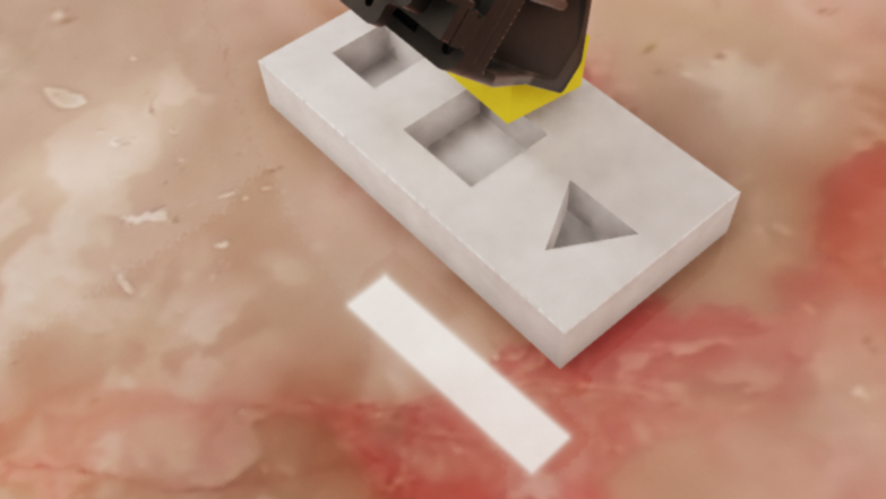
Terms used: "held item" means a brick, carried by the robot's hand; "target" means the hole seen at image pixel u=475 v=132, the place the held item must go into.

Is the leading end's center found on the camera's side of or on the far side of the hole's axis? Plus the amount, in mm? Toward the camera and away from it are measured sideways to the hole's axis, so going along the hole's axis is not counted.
far side, 15.5 mm
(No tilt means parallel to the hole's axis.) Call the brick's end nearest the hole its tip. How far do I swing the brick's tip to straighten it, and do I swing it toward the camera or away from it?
3.9°, away from the camera
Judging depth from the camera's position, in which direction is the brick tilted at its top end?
Away from the camera's position
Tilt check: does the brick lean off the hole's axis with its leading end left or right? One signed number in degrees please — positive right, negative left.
-3.7
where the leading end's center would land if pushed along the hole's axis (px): (512, 98)
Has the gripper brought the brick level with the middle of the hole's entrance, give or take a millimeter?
no
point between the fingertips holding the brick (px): (532, 46)
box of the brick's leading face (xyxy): [444, 36, 581, 124]
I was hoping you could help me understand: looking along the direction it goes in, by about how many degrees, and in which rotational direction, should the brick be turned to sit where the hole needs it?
2.6° counterclockwise
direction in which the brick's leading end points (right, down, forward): [-0.07, 0.59, 0.80]
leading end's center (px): (512, 78)
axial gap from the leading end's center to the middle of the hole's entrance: 8.7 mm
